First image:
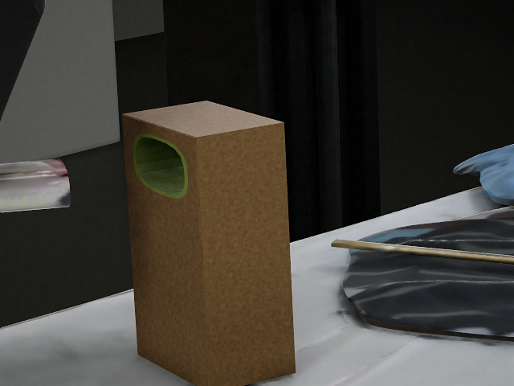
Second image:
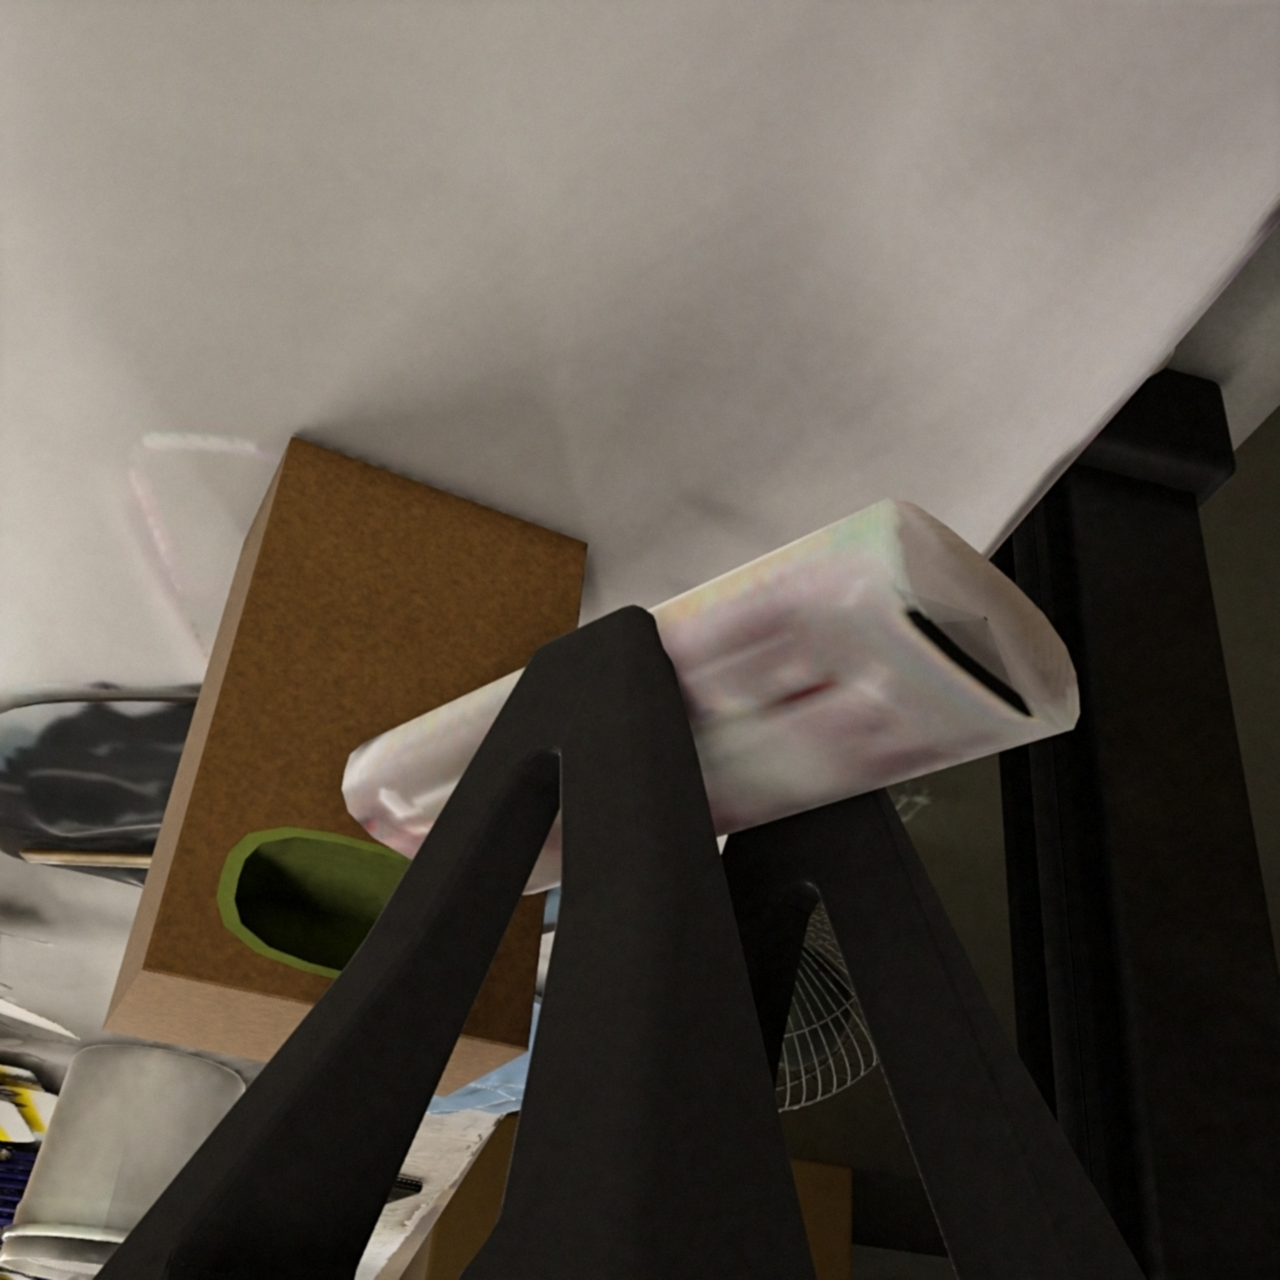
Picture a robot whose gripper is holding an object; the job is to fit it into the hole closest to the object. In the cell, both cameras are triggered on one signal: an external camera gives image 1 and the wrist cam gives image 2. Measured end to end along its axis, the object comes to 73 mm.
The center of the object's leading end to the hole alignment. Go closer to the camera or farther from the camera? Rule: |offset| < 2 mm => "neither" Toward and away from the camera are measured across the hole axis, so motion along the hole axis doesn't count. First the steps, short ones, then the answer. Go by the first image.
The first image: leading end at [64, 182], hole at [159, 165]
The second image: leading end at [451, 820], hole at [363, 911]
Let g be the gap along the axis, d the offset away from the first image's camera, and s the offset downward in the first image
s ≈ 0.0 mm
In the first image it looks 32.5 mm out along the axis: 0.89 g + 0.45 d = 32.5
In the second image it looks -0.3 mm across the axis (down is positive): 0.68 d - 0.73 s = -0.3
Solving: g = 36.7 mm, d = -0.4 mm
=> neither
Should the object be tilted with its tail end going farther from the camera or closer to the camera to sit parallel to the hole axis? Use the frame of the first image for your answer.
closer
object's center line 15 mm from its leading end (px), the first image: [19, 186]
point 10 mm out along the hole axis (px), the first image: [133, 170]
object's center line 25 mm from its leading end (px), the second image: [596, 765]
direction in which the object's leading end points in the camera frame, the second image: [-0.71, 0.32, 0.63]
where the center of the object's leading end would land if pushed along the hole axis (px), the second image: [360, 911]
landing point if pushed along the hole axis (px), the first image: [160, 165]
